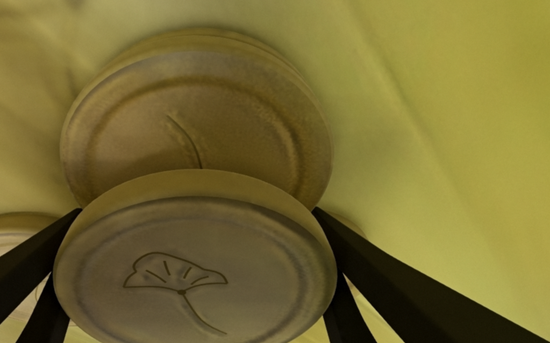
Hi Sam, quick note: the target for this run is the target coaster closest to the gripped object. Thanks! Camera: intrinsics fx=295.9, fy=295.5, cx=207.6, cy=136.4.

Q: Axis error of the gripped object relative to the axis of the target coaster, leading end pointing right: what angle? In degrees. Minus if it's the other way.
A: 0

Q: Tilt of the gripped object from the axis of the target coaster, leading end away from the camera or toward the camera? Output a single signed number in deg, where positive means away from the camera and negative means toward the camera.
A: 4

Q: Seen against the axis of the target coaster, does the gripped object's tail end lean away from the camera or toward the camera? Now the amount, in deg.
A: Toward, 4°

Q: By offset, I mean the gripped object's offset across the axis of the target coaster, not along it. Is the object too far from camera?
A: Yes

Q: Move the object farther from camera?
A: No
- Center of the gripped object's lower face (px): (197, 270)
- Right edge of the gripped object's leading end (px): (323, 271)
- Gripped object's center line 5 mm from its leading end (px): (196, 285)
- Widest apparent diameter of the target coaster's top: 276 px
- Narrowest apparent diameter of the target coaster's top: 212 px
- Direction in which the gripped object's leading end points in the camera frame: [-0.01, -0.50, 0.86]
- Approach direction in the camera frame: [-0.01, -0.56, 0.83]
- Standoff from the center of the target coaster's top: 12.2 mm
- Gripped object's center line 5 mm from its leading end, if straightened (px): (196, 286)
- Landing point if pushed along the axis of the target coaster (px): (197, 237)
